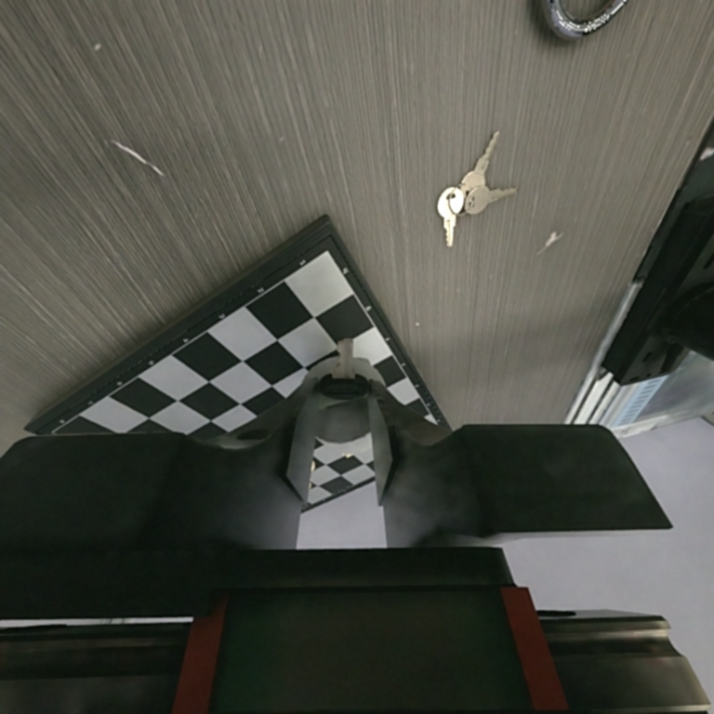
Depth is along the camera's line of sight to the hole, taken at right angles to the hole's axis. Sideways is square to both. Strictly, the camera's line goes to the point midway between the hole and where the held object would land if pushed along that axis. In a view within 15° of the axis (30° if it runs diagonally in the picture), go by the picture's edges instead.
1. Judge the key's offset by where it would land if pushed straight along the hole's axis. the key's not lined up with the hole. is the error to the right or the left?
to the right
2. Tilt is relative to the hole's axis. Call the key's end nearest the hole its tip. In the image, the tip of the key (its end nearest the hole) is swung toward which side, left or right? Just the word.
left
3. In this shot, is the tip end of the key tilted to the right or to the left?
It's tilted to the left.
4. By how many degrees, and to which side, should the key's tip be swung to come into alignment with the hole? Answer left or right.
7 degrees, right
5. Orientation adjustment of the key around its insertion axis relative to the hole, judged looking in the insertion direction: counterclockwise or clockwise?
counterclockwise
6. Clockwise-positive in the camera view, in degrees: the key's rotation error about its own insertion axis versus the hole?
11°
